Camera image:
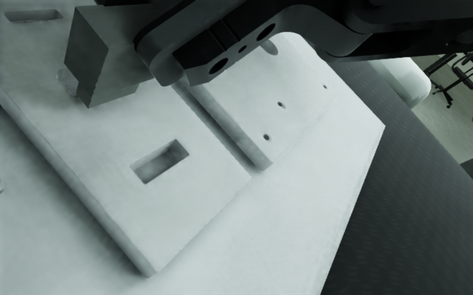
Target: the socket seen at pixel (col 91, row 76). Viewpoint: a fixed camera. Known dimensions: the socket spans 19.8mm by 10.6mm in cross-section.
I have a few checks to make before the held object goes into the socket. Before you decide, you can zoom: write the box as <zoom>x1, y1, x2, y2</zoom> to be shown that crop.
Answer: <zoom>0, 0, 220, 220</zoom>
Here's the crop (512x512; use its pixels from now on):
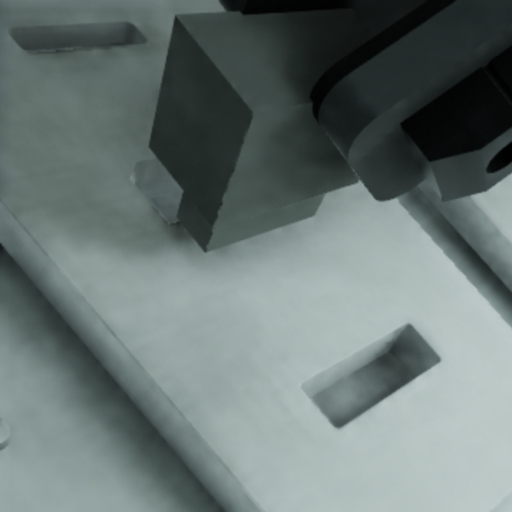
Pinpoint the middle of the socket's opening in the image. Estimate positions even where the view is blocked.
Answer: (212, 177)
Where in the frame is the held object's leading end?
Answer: (245, 210)
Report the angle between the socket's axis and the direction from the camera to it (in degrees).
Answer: 45°
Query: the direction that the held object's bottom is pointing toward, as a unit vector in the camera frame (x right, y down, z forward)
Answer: [-0.56, 0.47, 0.68]
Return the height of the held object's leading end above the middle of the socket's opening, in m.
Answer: 0.007 m
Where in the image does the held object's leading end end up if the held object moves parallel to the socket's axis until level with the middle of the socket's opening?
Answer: (235, 243)
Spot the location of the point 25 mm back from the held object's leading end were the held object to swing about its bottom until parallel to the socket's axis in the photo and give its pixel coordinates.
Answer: (295, 54)
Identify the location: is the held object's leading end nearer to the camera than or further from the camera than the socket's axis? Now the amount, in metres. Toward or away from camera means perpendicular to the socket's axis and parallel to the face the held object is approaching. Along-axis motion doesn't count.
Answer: nearer, 0.011 m
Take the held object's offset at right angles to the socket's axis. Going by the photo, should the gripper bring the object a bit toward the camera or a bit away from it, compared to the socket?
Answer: A bit away from the camera, 11 mm.
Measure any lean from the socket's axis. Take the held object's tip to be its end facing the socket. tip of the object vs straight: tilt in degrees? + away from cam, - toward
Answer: +3°
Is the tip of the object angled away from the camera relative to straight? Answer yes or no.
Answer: yes
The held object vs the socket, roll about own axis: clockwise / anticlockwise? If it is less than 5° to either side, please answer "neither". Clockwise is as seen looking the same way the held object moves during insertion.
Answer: neither
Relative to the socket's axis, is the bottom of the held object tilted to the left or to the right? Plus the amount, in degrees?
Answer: left, 2°
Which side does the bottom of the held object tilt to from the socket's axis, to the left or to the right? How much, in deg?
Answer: left, 2°
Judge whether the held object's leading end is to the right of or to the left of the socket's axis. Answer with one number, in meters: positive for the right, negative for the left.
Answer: 0.005
